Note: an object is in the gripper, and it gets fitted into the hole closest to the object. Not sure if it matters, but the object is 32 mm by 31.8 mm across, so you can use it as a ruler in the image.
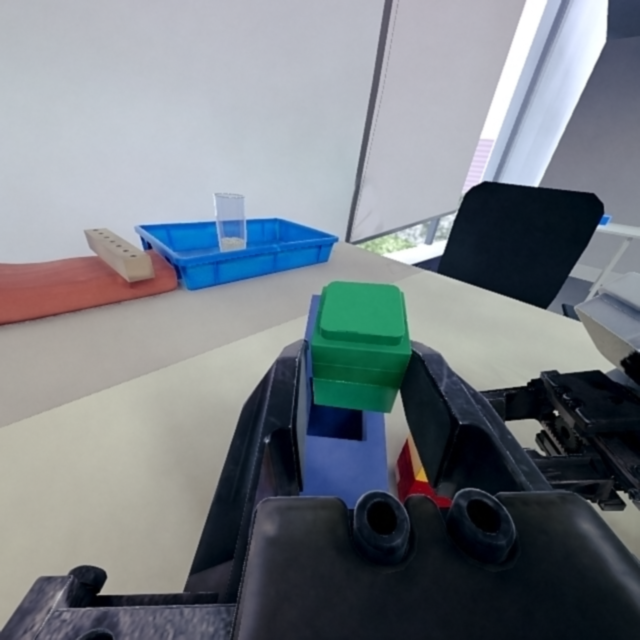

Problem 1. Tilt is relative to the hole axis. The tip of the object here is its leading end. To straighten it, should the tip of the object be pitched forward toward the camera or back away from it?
The tip should be pitched back away from the camera.
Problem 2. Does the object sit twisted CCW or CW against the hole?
It sits twisted 2.2° CW.
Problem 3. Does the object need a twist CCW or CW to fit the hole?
It needs a 2.2° twist CCW.
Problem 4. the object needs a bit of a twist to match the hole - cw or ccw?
ccw
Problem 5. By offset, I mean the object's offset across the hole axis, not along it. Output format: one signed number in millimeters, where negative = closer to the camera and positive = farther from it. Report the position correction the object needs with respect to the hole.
-1
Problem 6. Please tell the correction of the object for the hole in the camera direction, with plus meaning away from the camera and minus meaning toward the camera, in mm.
-1 mm
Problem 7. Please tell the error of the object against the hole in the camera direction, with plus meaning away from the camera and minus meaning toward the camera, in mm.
+1 mm
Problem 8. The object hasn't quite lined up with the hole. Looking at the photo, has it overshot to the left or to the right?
It has overshot to the right.
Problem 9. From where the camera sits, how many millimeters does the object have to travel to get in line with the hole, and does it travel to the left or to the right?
8 mm, to the left
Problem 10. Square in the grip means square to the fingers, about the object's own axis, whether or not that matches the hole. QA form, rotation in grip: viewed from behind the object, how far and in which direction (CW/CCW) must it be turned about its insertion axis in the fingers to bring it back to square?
9.0° CCW
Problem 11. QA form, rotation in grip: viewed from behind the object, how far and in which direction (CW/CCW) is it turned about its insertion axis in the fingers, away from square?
9.0° CW
